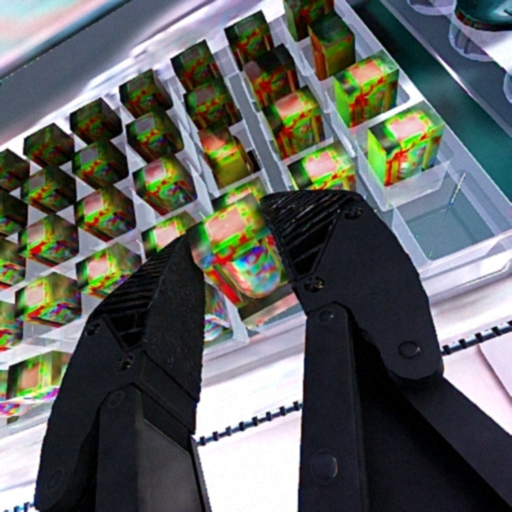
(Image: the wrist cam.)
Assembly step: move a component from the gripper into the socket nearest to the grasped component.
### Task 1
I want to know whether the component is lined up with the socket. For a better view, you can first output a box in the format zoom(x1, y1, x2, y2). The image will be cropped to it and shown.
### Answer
zoom(160, 190, 400, 430)
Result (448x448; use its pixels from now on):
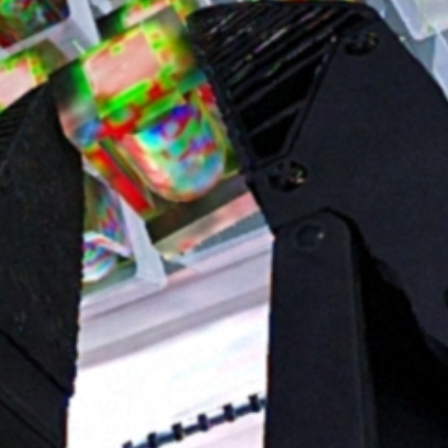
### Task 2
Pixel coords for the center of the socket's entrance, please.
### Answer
[208, 177]
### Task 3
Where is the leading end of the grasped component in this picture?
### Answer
[204, 187]
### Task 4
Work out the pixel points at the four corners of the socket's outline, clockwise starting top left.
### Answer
[131, 144], [249, 94], [298, 214], [165, 265]
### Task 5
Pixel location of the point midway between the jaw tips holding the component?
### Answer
[129, 61]
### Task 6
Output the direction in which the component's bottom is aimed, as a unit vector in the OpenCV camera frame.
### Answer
[0.37, 0.57, 0.74]
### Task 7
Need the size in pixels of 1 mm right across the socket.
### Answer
3.3
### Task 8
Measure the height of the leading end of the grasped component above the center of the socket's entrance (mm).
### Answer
12.8
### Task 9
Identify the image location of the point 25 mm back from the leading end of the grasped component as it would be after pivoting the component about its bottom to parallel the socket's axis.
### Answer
[175, 158]
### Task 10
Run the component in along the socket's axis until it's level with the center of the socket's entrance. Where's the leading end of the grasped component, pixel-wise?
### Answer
[215, 199]
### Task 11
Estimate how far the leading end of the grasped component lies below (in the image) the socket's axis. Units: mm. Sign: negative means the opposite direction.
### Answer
7.1
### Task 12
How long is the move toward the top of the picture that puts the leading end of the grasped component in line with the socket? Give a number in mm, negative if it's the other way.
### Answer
7.1
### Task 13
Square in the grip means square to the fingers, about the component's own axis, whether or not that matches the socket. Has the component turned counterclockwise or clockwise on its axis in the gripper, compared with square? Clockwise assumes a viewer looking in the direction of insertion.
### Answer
Counterclockwise
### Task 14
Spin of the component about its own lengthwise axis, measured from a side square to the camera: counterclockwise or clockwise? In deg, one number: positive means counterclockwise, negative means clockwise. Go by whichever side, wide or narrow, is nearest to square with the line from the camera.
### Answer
-7
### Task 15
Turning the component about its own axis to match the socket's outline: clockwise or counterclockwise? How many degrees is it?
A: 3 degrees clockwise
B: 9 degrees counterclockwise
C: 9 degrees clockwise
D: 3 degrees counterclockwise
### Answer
C
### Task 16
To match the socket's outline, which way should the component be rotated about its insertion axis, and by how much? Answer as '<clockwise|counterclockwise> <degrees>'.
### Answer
clockwise 9
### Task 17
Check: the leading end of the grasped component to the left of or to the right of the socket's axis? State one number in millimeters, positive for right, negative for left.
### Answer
1.9
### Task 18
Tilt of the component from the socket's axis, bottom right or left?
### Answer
Right
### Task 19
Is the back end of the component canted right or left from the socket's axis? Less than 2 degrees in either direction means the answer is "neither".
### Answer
Left
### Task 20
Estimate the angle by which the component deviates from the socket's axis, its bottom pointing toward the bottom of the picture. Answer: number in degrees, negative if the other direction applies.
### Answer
14
